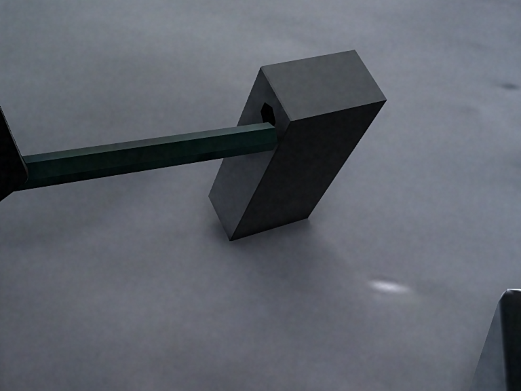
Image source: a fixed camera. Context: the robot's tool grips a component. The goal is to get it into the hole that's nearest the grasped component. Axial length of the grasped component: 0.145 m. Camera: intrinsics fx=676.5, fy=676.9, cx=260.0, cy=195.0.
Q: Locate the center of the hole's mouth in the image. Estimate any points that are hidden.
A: (268, 116)
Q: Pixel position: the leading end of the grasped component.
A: (270, 136)
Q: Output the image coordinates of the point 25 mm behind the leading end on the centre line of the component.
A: (188, 148)
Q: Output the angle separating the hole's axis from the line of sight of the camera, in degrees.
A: 62
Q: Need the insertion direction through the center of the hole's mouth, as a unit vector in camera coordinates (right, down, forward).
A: [0.86, -0.24, 0.44]
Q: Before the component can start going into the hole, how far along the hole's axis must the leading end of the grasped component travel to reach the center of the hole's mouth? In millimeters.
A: 2.9 mm
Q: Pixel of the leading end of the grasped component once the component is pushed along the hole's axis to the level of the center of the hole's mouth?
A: (279, 134)
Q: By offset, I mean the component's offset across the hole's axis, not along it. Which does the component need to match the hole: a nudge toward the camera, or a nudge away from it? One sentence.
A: It needs a nudge away from the camera.
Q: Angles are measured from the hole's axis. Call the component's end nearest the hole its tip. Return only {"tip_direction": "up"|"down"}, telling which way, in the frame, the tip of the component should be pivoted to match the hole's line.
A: {"tip_direction": "up"}
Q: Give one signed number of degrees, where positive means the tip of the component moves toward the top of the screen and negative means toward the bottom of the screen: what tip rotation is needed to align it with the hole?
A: 4
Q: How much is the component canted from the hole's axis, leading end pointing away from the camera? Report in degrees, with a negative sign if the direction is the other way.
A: -1
